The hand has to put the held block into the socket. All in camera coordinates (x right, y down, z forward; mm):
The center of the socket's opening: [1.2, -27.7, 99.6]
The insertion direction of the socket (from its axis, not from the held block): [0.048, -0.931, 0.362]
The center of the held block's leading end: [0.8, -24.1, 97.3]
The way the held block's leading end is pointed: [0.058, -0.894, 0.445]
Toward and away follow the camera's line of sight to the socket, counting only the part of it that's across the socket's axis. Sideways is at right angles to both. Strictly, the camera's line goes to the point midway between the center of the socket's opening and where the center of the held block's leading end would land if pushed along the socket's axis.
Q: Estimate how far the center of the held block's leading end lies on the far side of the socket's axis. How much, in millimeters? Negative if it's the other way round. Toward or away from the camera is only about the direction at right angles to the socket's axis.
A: -0.8
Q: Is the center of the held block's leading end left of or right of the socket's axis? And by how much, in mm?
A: 0.1 mm left
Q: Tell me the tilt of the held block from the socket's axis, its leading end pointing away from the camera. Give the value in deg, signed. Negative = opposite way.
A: +5
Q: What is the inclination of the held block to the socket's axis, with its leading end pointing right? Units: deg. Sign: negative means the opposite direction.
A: +1
